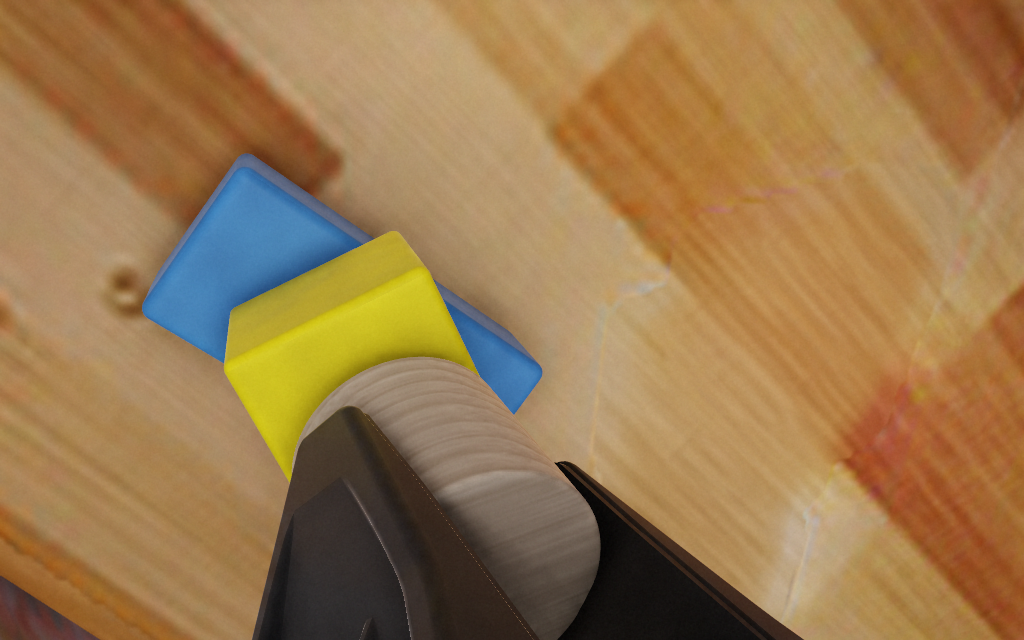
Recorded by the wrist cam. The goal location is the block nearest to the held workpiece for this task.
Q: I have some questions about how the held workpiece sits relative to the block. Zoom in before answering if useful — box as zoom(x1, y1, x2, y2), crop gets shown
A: zoom(190, 110, 720, 640)
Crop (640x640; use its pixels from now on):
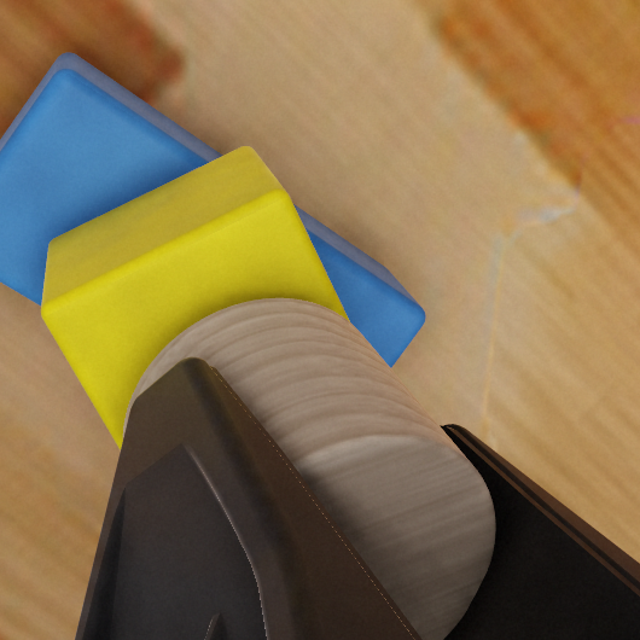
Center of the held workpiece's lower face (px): (256, 417)
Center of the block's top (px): (226, 368)
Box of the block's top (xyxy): [34, 186, 399, 540]
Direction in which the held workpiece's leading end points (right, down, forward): [-0.41, -0.40, 0.82]
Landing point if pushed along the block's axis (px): (250, 400)

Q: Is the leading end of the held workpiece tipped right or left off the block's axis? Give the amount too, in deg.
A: Left, 7 degrees

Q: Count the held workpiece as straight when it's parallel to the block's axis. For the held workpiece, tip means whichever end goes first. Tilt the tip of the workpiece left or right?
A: Right

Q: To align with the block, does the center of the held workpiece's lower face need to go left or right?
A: Left

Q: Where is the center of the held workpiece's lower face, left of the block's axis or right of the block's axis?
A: Right

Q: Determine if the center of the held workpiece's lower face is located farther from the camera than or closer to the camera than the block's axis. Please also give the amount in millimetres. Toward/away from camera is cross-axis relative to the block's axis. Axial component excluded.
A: Farther, 4.8 mm

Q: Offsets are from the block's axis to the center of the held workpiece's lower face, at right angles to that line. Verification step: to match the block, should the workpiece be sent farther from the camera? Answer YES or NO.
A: NO

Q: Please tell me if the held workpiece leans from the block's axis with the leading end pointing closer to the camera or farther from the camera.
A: Closer

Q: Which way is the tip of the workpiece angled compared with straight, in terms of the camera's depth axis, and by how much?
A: Toward the camera, 12°
